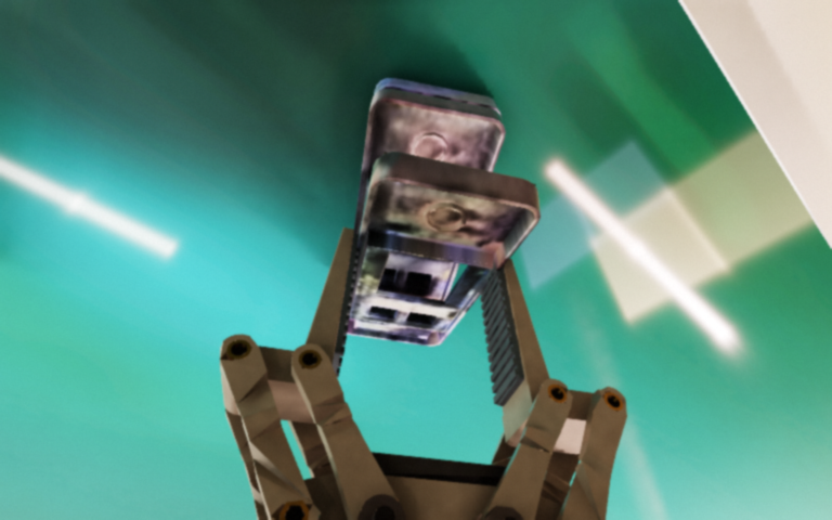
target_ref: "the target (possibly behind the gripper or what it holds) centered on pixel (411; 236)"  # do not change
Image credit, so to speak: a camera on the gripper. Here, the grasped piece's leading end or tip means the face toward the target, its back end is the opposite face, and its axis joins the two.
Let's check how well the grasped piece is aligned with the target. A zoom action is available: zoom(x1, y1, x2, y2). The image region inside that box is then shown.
zoom(150, 0, 630, 480)
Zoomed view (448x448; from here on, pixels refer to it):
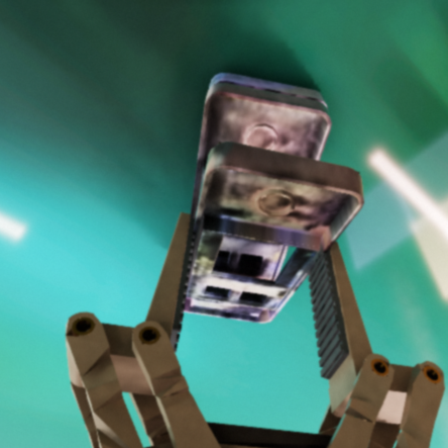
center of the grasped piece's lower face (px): [249, 246]
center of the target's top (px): [244, 220]
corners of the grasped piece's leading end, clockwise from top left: [213, 135], [367, 169], [269, 306], [179, 292]
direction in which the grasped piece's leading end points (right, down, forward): [0.06, -0.85, 0.53]
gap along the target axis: 24.1 mm
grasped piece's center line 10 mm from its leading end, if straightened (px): [249, 261]
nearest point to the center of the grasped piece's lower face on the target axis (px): [243, 252]
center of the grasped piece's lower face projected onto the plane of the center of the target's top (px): [249, 214]

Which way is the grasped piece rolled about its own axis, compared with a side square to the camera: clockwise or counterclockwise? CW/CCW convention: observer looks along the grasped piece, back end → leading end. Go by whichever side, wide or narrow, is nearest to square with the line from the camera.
clockwise

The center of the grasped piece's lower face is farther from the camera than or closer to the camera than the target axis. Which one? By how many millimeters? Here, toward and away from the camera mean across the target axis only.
closer, 3.8 mm

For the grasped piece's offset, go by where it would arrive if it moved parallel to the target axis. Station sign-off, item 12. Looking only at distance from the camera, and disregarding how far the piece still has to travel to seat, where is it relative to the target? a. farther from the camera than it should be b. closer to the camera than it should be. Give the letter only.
b

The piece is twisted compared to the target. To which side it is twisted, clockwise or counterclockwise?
Clockwise

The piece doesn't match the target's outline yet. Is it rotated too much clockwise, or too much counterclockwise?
It's rotated too much clockwise.

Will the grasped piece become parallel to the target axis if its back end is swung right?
yes

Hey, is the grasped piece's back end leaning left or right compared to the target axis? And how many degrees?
left, 4°

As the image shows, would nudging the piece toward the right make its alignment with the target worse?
Yes

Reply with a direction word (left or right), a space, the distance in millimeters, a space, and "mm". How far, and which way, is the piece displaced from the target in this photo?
right 2.9 mm

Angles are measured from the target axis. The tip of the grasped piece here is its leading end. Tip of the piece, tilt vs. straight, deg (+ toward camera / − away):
16°
